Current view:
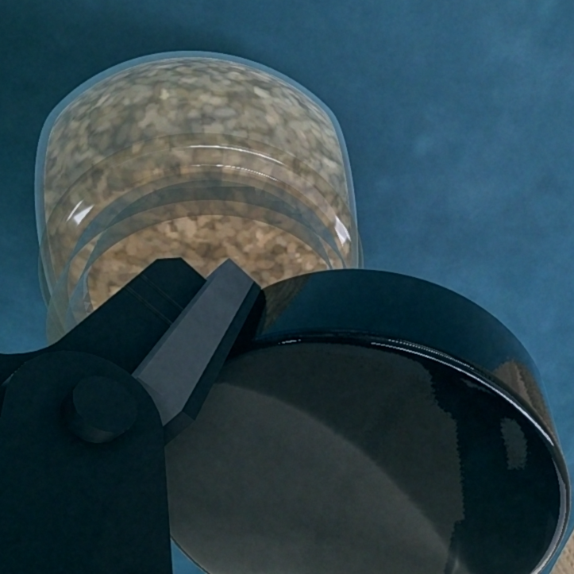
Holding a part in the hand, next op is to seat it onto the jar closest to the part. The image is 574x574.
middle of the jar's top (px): (218, 335)

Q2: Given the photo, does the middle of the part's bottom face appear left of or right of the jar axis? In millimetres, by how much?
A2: right, 25.2 mm

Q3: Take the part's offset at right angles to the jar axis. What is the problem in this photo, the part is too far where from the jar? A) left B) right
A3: B
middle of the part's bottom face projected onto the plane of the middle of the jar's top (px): (338, 338)

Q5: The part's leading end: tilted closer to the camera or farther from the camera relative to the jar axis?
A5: farther
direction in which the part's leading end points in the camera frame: [0.07, -0.46, 0.89]

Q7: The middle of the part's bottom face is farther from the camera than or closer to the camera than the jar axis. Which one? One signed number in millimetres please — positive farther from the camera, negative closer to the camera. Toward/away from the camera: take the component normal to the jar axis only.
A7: 7.3
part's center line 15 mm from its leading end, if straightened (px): (391, 490)
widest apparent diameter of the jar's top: 316 px
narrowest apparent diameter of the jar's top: 242 px
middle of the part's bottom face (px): (368, 423)

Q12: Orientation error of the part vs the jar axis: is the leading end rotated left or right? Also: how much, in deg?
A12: right, 22 degrees

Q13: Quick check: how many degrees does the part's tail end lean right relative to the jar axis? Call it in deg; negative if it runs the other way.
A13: -22
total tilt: 22 degrees
